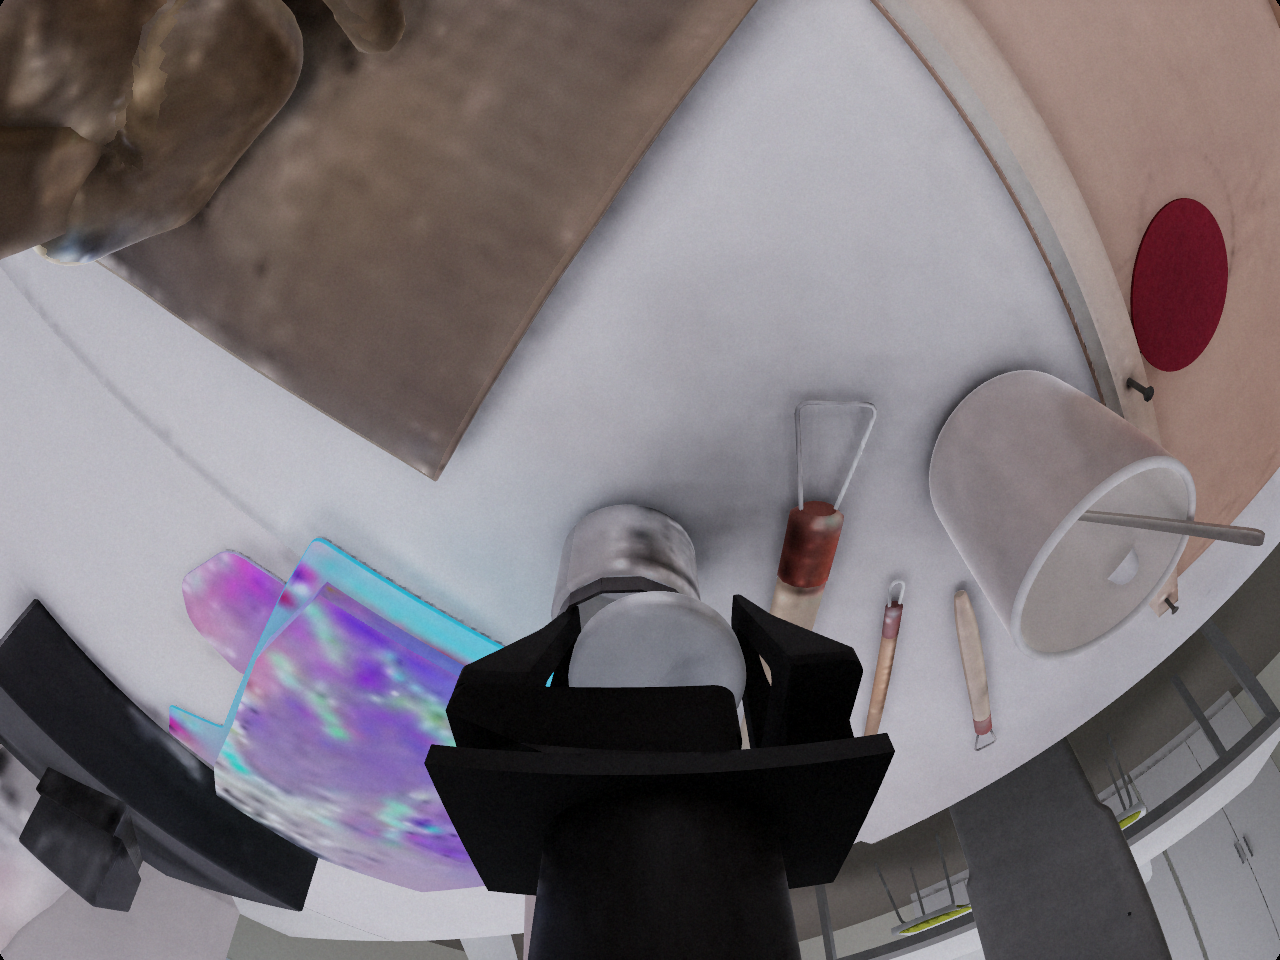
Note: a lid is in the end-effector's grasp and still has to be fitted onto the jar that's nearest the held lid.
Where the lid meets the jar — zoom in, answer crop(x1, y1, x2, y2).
crop(420, 490, 810, 880)
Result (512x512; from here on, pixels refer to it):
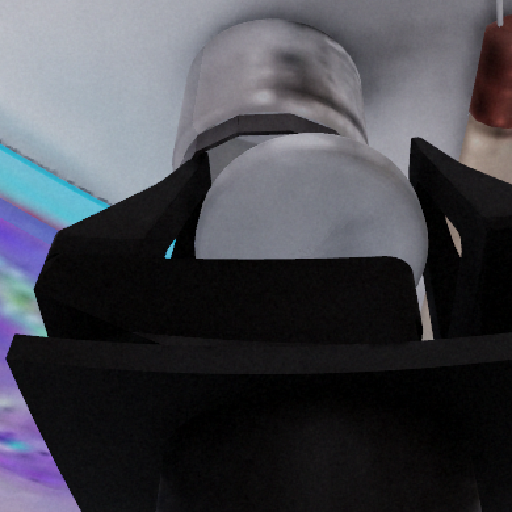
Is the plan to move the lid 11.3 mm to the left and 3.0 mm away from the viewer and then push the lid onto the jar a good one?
No. Tilt the lid's tail end 22° away from the viewer, pivoting on its leading end. Then make that move, and push it straight on.
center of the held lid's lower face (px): (311, 236)
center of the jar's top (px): (270, 197)
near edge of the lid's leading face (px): (313, 132)
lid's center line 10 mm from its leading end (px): (311, 254)
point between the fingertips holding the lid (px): (309, 163)
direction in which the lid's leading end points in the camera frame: [0.01, -0.16, 0.99]
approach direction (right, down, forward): [0.00, -0.52, 0.86]
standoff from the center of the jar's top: 16.8 mm
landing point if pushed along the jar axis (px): (310, 190)
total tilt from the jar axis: 22°
